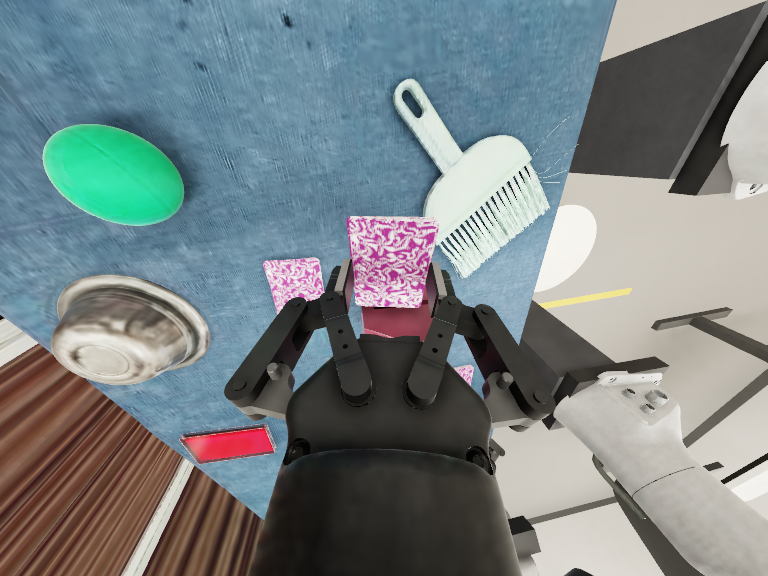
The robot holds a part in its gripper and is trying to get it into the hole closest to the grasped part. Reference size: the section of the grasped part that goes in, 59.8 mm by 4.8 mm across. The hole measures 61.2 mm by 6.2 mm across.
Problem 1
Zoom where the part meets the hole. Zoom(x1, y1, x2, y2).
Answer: zoom(280, 160, 500, 380)
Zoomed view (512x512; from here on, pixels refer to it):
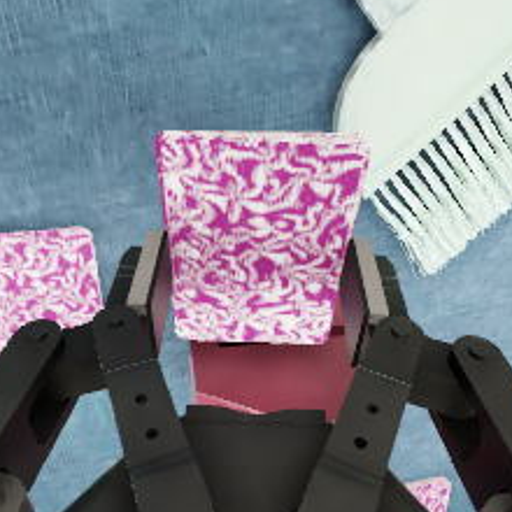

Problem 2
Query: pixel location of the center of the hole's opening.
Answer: (288, 335)

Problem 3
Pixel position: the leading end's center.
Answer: (252, 338)

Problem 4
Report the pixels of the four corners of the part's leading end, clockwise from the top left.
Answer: (182, 332), (323, 335), (324, 344), (181, 341)

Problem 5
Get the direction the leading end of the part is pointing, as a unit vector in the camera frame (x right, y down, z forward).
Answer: [-0.02, 0.68, 0.74]

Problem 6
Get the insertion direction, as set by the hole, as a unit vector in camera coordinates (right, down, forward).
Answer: [-0.03, 0.74, 0.67]

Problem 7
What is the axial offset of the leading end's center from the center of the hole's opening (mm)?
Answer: 10 mm

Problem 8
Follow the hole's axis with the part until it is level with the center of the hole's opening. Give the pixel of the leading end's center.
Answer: (251, 355)

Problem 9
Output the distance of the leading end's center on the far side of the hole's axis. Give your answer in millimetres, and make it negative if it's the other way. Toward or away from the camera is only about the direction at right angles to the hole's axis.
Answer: -13

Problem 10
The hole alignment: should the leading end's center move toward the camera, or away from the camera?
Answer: away

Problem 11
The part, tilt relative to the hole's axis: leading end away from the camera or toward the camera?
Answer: away

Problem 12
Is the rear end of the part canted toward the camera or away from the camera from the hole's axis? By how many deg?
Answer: toward, 5°

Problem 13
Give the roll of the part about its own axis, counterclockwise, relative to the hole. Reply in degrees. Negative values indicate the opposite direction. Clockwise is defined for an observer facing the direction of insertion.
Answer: -10

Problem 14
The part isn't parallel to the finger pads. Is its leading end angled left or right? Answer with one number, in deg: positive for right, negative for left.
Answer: 0
